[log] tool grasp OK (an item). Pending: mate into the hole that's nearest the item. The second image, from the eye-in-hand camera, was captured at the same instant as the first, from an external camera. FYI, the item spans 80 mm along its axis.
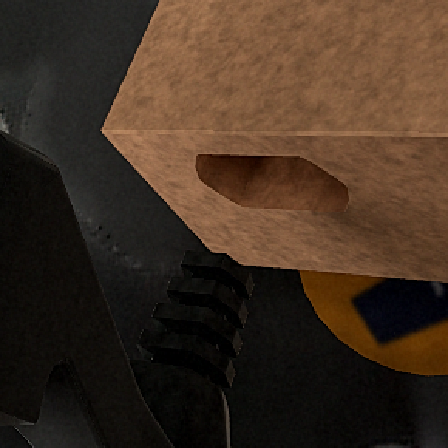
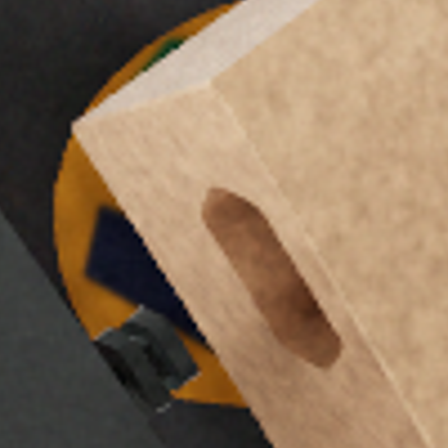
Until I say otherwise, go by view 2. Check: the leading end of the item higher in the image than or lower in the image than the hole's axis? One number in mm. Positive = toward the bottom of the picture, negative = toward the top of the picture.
-1.7
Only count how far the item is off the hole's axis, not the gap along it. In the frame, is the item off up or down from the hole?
up
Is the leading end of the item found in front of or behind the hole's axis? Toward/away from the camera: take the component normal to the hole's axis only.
in front
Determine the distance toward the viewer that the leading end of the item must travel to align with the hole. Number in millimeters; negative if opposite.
-2.0
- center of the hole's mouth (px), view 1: (270, 183)
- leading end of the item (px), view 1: (220, 268)
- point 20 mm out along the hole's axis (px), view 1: (227, 299)
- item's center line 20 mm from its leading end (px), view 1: (173, 393)
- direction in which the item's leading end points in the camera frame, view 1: [0.35, -0.80, 0.49]
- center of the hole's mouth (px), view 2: (271, 279)
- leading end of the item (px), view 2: (166, 343)
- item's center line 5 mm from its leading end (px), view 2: (133, 370)
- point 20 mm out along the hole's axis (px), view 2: (143, 381)
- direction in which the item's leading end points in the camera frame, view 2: [0.79, -0.58, 0.20]
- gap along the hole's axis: 15.8 mm
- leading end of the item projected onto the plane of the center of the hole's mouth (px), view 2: (267, 263)
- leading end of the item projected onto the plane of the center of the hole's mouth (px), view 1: (253, 177)
